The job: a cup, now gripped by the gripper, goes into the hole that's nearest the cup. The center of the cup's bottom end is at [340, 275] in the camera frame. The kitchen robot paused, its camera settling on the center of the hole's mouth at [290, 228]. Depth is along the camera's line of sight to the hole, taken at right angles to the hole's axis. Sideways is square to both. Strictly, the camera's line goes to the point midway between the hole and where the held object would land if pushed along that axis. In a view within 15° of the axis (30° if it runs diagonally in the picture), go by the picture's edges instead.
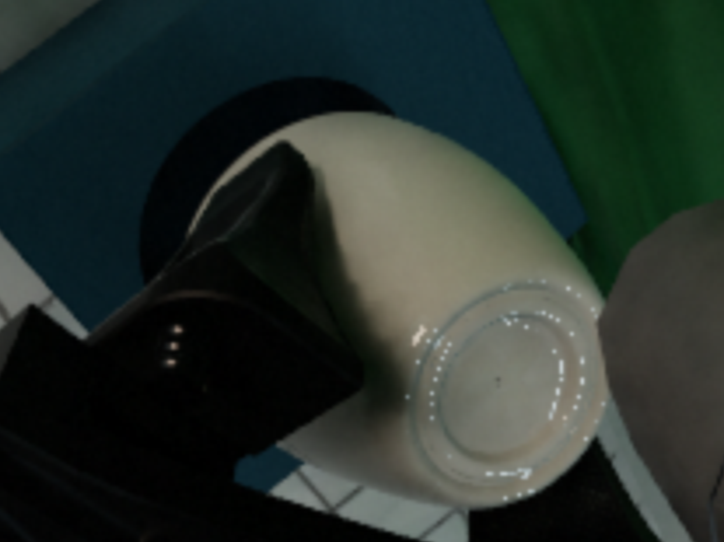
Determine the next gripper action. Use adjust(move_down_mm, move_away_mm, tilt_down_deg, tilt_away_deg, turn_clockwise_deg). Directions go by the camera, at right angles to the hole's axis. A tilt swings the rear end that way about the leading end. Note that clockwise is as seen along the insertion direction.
adjust(-0.2, -3.2, 4, 11, 0)
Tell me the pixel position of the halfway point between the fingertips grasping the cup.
[404, 296]
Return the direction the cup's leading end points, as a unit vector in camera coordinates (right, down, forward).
[-0.44, -0.09, 0.89]
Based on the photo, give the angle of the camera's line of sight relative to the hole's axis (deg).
32.5
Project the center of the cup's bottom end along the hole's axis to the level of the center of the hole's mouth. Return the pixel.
[298, 236]
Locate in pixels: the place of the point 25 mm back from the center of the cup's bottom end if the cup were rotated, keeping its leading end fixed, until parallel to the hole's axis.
[394, 324]
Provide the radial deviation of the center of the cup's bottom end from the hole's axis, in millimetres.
3.2
